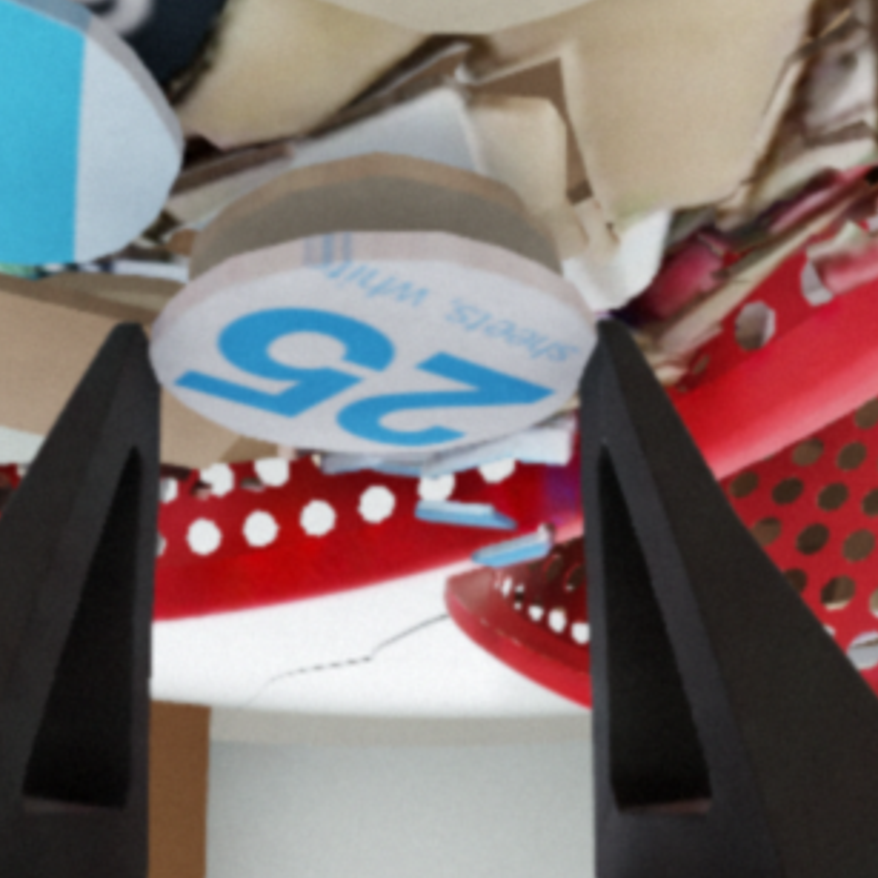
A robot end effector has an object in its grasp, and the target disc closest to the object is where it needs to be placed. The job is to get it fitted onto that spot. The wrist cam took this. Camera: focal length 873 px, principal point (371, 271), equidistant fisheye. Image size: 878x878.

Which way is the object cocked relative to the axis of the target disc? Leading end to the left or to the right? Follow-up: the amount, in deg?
0°
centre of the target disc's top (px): (374, 299)
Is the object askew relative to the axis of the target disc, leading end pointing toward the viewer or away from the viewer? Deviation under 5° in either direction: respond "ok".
ok
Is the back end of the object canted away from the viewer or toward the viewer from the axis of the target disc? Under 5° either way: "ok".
ok
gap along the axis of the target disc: 12.6 mm
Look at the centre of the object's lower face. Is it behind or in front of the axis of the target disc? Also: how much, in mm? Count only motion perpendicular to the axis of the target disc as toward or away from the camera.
in front, 6.7 mm
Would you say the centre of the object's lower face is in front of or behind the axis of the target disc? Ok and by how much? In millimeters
in front, 6.7 mm
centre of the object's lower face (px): (373, 353)
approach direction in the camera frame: [0.00, -0.83, 0.55]
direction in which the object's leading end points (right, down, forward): [-0.01, -0.84, 0.54]
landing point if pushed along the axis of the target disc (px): (372, 274)
